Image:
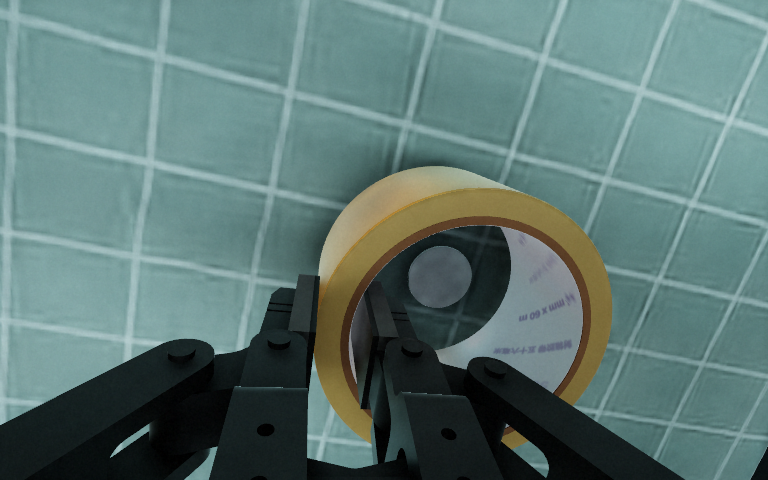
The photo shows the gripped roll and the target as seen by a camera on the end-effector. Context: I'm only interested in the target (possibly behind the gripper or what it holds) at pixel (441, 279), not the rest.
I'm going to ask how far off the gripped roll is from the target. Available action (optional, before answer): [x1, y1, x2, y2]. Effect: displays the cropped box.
[260, 120, 550, 410]
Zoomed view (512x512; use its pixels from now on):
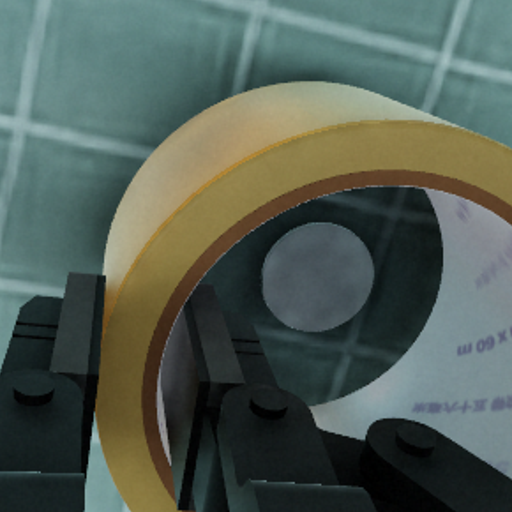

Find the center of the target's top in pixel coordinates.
(320, 282)

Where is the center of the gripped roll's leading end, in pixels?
(298, 275)

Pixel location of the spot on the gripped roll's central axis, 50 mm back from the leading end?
(362, 378)

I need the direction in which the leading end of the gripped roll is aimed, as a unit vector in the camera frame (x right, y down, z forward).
[-0.12, -0.29, 0.95]

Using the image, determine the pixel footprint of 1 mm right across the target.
3.9

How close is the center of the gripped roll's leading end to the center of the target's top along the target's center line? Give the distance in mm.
0 mm

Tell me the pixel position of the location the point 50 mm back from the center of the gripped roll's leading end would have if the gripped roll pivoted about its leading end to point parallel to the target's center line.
(363, 376)

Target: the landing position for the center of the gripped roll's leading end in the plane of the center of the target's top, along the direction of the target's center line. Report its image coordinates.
(298, 275)

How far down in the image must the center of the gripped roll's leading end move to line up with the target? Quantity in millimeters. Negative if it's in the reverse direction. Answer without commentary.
2

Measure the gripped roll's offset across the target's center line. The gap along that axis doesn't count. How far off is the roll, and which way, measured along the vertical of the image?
2 mm toward the top

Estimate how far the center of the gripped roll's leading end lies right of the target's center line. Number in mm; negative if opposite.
-6

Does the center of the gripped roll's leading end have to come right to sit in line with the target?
Yes

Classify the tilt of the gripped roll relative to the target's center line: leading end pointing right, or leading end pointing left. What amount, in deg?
0°
